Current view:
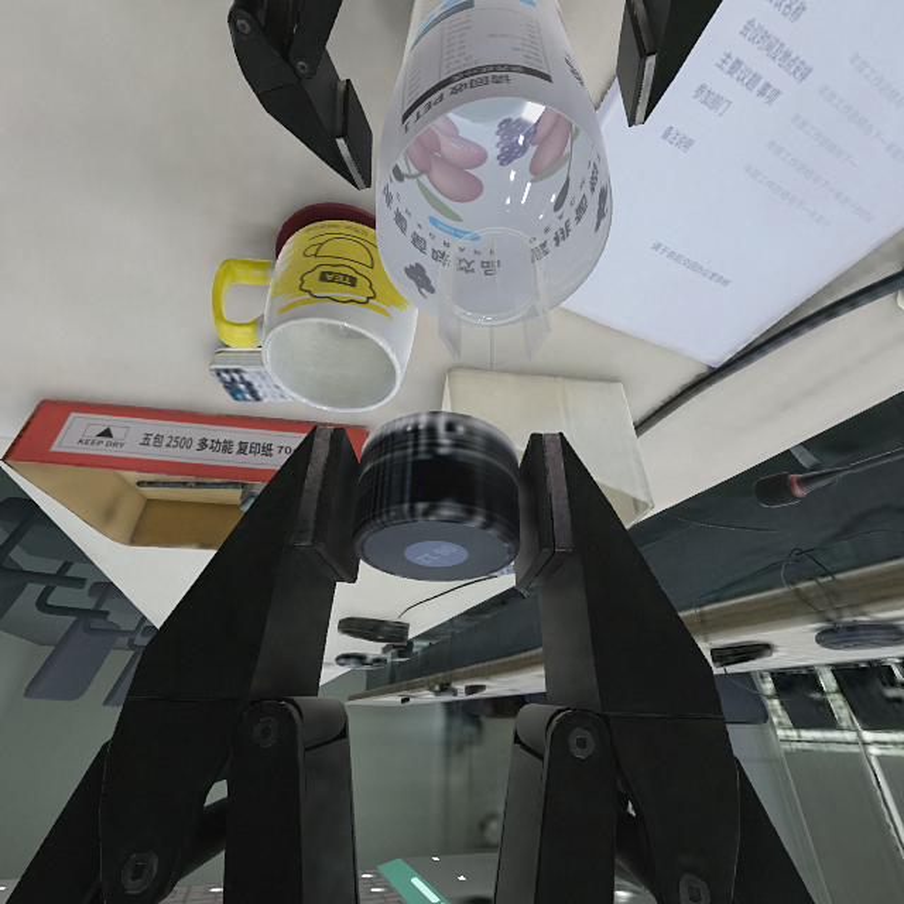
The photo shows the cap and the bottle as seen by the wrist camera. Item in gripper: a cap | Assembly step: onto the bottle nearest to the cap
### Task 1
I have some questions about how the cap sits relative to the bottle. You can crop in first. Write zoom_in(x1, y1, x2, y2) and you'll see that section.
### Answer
zoom_in(220, 220, 640, 640)
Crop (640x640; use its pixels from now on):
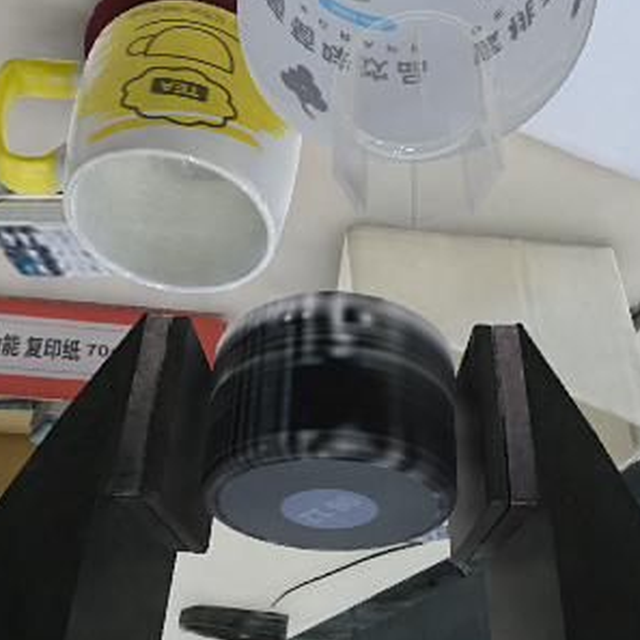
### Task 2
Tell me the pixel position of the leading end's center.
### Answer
(334, 367)
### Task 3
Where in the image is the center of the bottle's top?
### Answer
(418, 171)
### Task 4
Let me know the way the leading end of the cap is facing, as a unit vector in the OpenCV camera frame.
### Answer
[0.02, -0.81, 0.59]
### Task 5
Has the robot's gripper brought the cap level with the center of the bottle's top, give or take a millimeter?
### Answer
No
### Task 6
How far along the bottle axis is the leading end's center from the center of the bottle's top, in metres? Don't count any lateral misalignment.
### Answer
0.0320 m
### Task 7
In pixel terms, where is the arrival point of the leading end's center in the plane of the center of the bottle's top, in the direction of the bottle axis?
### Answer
(341, 194)
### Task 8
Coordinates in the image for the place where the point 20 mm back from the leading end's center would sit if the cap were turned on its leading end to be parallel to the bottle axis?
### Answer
(329, 513)
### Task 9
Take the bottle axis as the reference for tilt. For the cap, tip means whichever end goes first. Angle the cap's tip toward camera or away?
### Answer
toward
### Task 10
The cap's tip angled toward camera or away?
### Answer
away
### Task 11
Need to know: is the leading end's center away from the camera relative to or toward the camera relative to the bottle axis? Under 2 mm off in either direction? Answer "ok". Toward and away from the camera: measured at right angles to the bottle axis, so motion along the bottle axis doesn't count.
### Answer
Away
